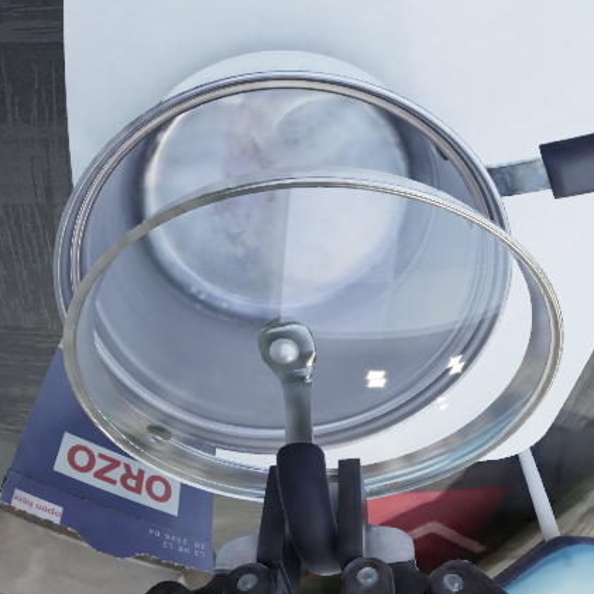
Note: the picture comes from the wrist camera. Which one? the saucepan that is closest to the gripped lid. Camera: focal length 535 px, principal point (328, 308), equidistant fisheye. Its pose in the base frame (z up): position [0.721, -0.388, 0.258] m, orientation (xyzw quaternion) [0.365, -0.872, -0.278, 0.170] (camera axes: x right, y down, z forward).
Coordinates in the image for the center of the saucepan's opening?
(285, 309)
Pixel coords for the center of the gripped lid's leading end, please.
(314, 365)
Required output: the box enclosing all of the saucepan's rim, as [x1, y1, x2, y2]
[61, 79, 507, 451]
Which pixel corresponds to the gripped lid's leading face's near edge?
(302, 164)
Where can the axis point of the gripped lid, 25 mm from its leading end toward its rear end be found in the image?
(316, 425)
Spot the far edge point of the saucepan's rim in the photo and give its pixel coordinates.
(299, 450)
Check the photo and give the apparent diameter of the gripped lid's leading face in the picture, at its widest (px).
447
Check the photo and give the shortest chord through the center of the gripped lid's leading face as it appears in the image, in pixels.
305
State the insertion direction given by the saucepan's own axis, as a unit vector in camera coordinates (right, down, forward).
[-0.09, -0.61, 0.79]
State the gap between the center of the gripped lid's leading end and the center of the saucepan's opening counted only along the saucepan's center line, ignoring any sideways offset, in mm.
23
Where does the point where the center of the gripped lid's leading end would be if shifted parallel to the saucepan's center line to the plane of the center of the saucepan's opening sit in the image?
(309, 324)
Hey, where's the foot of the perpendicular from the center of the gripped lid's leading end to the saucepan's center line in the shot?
(287, 350)
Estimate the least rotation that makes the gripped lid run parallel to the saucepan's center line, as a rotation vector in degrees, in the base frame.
[7, 3, 0]
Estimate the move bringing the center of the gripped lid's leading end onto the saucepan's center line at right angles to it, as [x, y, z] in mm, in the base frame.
[11.8, 1.3, 0.0]
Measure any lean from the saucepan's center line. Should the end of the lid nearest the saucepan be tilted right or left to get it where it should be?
left
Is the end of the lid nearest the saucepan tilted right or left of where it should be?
right
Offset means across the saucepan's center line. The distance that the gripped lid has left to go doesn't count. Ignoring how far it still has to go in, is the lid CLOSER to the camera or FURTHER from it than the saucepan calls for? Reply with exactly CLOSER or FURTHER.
FURTHER
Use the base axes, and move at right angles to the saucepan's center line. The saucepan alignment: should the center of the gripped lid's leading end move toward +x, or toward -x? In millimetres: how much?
12 mm +x
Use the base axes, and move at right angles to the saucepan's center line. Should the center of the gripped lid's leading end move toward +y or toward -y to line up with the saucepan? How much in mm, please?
1 mm +y
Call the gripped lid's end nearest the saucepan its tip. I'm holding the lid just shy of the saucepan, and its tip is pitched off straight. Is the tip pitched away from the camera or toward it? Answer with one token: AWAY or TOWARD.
TOWARD
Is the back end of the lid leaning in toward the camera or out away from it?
away
